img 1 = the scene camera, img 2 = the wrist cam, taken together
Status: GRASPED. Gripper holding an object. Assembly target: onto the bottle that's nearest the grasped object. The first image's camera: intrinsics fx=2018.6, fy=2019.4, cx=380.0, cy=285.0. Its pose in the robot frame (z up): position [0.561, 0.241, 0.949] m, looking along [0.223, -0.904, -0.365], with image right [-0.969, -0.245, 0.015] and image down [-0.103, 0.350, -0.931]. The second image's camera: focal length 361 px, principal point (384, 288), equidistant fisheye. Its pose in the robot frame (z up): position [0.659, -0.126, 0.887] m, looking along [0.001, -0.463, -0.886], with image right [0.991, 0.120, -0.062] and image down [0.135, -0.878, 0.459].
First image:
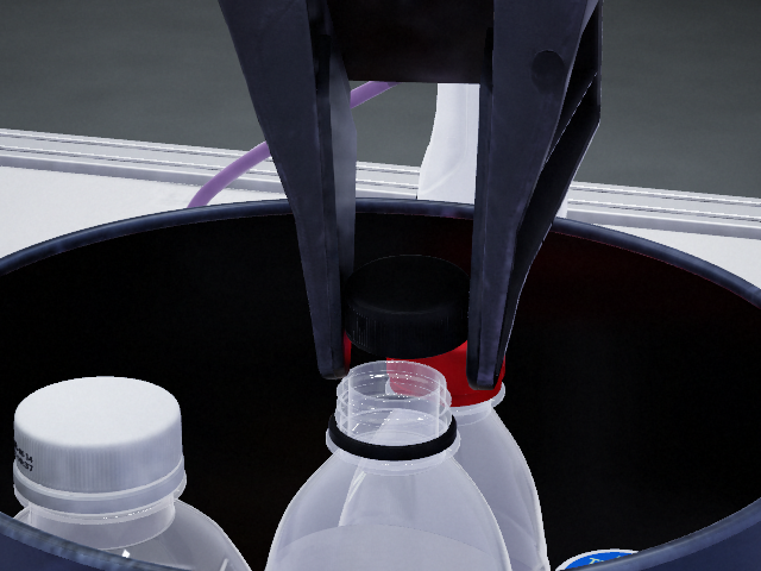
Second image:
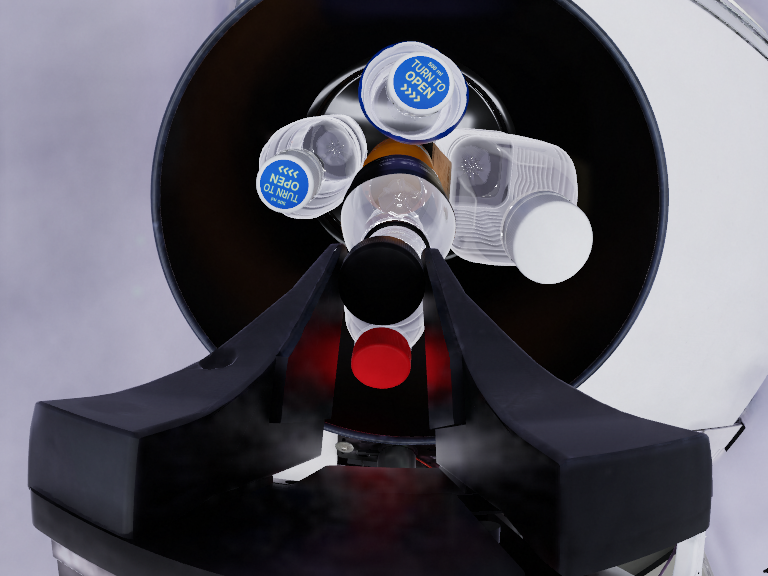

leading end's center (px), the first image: (409, 326)
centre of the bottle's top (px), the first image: (394, 380)
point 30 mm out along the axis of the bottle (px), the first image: (396, 261)
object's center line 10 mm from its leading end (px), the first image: (408, 288)
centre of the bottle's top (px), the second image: (394, 266)
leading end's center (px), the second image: (382, 276)
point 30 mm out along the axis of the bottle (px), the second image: (390, 303)
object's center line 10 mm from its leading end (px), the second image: (381, 285)
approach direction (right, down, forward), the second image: [0.06, -0.46, 0.89]
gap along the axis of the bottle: 15 mm
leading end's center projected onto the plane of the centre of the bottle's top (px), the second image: (385, 259)
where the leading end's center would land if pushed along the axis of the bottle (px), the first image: (408, 385)
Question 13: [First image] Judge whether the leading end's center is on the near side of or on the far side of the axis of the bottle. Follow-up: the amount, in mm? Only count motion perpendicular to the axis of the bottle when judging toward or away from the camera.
near side, 3 mm
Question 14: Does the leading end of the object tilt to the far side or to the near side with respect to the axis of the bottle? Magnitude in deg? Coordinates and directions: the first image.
far side, 8°
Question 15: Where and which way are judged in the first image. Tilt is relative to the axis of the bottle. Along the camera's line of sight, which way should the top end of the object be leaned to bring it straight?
Away from the camera
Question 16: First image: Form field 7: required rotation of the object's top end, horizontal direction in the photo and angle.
Right, 2°
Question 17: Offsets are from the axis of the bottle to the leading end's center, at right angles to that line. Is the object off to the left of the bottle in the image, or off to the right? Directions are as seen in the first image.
It's off to the right.
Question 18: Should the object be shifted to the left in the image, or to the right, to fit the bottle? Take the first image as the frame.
It should be shifted to the left.
